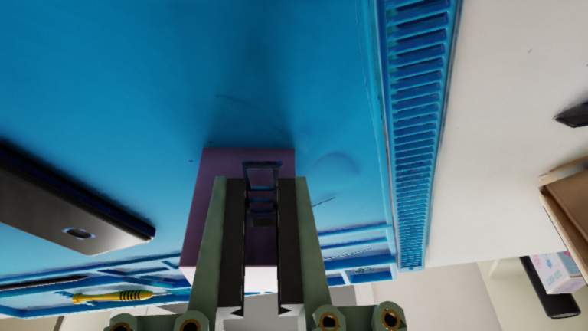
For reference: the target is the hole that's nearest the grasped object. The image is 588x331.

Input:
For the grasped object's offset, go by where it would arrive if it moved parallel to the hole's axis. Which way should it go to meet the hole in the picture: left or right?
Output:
Right

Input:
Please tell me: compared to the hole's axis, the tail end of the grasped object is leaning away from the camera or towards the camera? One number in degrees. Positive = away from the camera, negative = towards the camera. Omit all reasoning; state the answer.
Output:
+1

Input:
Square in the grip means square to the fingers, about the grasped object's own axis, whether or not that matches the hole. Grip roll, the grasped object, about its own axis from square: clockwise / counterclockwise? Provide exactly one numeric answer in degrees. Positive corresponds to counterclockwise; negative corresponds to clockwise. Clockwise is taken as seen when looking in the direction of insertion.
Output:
-1

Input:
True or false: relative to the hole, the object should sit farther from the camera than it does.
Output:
False
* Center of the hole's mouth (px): [269, 222]
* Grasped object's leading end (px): [261, 211]
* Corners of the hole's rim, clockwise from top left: [252, 218], [287, 218], [287, 226], [251, 226]
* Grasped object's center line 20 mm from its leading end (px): [260, 188]
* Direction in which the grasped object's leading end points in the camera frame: [-0.05, 0.62, 0.78]
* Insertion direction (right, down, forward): [-0.04, 0.61, 0.79]
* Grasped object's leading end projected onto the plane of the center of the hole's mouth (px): [261, 213]
